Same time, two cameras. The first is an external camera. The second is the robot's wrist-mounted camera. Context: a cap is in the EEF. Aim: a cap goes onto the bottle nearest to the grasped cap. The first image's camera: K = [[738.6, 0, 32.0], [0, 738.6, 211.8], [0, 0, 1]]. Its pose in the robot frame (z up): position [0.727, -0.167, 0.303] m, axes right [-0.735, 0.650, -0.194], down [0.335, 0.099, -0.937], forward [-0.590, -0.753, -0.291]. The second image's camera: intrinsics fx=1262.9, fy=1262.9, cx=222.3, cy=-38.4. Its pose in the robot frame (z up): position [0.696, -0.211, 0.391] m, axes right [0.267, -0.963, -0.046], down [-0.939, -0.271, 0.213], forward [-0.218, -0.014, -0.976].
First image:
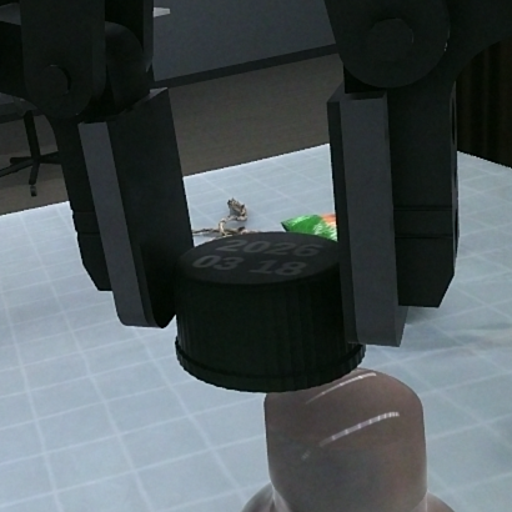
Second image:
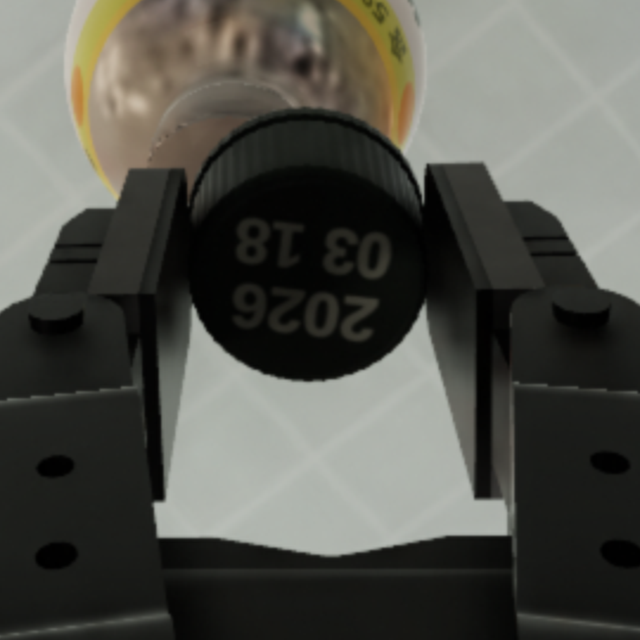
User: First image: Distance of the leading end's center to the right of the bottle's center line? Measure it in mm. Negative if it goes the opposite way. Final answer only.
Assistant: -10.7
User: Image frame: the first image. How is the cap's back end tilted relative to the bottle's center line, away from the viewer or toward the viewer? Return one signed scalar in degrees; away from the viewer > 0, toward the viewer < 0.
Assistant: 4
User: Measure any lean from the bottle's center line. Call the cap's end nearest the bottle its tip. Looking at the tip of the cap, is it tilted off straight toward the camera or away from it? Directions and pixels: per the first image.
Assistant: Toward
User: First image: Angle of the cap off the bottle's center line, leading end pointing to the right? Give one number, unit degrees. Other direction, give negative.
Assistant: -1
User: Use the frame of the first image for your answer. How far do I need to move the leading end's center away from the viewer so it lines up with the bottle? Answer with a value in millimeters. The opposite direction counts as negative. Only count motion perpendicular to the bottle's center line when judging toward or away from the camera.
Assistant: 0.0
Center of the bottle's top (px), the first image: (340, 404)
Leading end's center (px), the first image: (267, 348)
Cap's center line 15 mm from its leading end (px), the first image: (259, 265)
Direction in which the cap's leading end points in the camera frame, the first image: [0.17, 0.96, 0.24]
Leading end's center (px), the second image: (305, 214)
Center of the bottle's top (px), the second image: (229, 201)
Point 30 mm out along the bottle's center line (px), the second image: (219, 304)
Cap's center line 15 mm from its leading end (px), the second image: (308, 273)
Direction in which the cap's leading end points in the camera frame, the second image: [0.04, -0.27, 0.96]
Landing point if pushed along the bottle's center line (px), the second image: (303, 182)
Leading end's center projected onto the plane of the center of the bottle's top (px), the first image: (273, 404)
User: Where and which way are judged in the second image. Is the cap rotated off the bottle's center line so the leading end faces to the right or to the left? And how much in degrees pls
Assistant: 0°
